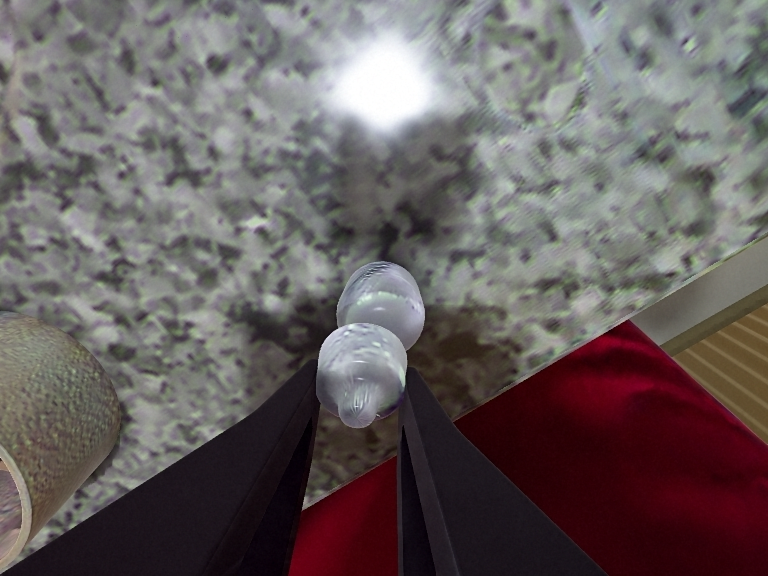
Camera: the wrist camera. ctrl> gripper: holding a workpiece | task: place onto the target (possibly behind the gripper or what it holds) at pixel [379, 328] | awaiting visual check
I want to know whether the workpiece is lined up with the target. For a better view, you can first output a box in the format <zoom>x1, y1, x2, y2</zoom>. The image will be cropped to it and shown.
<zoom>250, 240, 460, 450</zoom>
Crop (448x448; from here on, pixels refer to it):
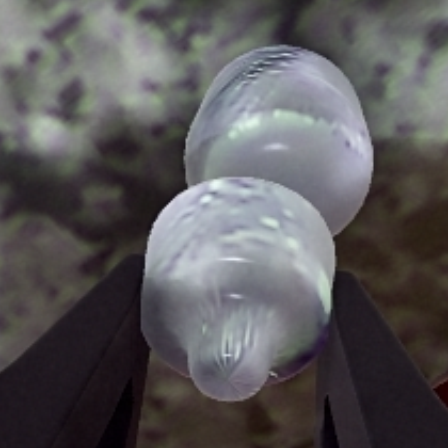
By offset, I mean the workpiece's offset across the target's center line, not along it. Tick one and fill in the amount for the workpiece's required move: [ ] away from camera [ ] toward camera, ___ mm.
Away from camera, 2 mm
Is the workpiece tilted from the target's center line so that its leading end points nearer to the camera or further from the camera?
nearer
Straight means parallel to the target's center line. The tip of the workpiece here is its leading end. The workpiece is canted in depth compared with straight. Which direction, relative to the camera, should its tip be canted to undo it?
Away from the camera
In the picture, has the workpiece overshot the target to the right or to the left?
It has overshot to the left.
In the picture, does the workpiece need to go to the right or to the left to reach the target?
It needs to go to the right.
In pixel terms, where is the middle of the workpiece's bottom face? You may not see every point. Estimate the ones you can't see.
(242,247)
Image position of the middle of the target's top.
(276,187)
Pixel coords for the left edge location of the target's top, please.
(218,182)
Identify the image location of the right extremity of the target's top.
(334,193)
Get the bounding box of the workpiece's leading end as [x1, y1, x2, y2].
[150, 172, 335, 315]
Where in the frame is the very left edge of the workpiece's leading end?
(150,239)
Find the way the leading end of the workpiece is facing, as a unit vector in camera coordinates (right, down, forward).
[0.04, -0.53, 0.85]
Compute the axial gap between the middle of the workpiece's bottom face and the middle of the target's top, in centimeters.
2.3
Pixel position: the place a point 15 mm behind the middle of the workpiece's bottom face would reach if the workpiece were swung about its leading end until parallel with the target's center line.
(233,312)
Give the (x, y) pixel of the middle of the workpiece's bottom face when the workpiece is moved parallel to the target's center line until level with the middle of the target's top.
(252,174)
